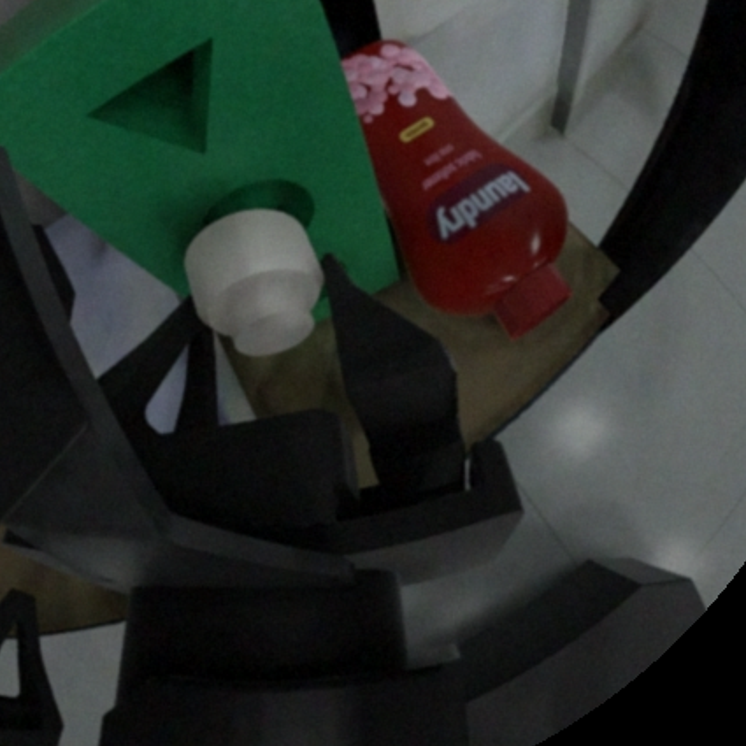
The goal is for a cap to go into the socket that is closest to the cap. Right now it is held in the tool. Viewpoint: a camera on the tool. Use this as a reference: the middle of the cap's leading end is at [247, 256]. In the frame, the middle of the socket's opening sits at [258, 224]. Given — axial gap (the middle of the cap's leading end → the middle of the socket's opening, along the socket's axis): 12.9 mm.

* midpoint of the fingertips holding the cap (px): [263, 286]
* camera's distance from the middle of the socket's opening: 16.6 cm
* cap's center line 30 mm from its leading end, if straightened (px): [275, 328]
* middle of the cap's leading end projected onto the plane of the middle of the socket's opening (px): [237, 229]
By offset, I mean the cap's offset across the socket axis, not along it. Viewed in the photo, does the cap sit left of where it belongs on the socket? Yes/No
Yes
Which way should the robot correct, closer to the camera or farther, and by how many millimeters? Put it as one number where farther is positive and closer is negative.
+2.5 mm
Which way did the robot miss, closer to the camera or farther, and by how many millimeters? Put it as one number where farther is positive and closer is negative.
-2.5 mm
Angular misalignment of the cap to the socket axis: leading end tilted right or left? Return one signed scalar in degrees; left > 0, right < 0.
-1
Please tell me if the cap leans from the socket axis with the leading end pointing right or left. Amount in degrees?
right, 1 degree
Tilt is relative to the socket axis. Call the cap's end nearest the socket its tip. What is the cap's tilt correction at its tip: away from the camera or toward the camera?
The tip needs 5° toward the camera.
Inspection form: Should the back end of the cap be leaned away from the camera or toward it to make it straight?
The back end should be leaned 5° away from the camera.
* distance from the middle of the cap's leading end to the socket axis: 8.6 mm
